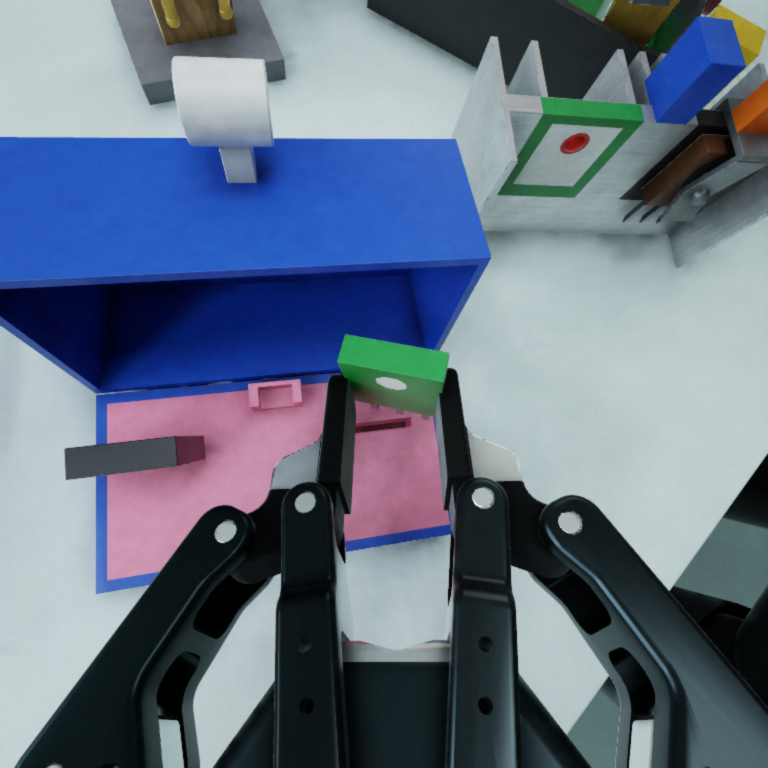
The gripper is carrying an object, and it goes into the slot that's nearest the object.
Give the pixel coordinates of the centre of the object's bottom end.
(401, 413)

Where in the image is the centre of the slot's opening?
(383, 425)

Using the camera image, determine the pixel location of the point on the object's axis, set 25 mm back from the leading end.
(398, 392)

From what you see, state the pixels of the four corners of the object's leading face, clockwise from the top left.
(375, 405), (428, 416), (427, 421), (373, 410)

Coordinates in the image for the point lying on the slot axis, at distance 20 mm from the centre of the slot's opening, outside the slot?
(391, 418)

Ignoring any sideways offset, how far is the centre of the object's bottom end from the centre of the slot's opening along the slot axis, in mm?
Hard to tell when looking along the axis: probably 7 to 26 mm. A look from the side would help.

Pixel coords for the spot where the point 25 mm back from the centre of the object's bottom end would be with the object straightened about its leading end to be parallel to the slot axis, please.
(415, 402)

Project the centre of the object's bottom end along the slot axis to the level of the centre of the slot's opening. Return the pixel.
(395, 418)

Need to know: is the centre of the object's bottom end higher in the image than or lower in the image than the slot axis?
higher

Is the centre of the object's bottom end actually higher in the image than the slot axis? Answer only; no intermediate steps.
yes

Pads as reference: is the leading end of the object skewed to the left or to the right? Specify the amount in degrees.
1° right

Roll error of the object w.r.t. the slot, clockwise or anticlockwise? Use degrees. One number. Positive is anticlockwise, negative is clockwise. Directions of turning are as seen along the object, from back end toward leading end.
-21

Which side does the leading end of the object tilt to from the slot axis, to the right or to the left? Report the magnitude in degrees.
13° right

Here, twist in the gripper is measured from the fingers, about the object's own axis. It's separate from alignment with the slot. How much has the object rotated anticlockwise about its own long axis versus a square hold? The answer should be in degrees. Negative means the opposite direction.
-15

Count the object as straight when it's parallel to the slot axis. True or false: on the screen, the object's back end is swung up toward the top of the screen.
True

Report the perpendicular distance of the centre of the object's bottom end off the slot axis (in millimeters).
5.9
